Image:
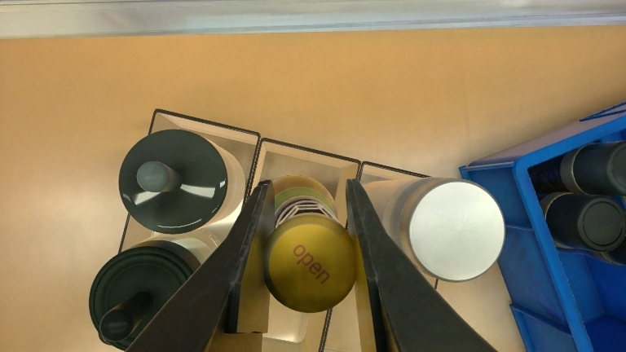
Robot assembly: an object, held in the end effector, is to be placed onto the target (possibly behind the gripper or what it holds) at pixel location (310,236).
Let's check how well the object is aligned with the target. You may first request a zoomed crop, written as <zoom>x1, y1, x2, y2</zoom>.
<zoom>260, 180, 430, 350</zoom>
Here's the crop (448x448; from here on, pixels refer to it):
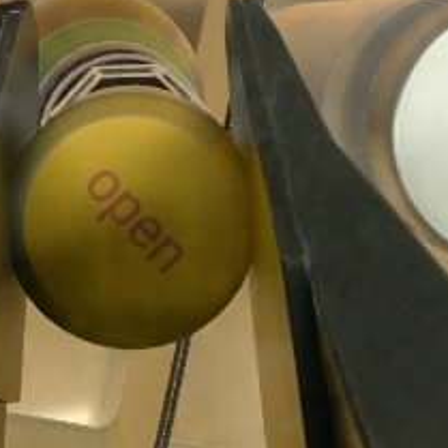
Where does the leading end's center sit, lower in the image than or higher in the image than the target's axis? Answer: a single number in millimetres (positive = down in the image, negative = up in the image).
5.6
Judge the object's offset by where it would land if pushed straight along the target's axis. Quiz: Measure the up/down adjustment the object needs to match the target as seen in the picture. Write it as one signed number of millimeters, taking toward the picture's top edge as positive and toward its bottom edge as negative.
+5.6 mm
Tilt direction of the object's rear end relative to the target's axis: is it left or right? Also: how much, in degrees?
7° left
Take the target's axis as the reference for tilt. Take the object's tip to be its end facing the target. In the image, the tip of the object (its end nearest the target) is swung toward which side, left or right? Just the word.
right
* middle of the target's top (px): (133, 148)
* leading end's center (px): (132, 203)
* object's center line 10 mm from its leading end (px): (130, 218)
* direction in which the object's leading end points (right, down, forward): [0.02, 0.02, 1.00]
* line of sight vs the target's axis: 9°
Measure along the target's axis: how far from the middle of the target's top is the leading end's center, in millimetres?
Unclear from nearly end-on: roughly 11 to 27 mm. A look from the side would help.
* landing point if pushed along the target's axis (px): (122, 185)
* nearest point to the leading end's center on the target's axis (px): (144, 162)
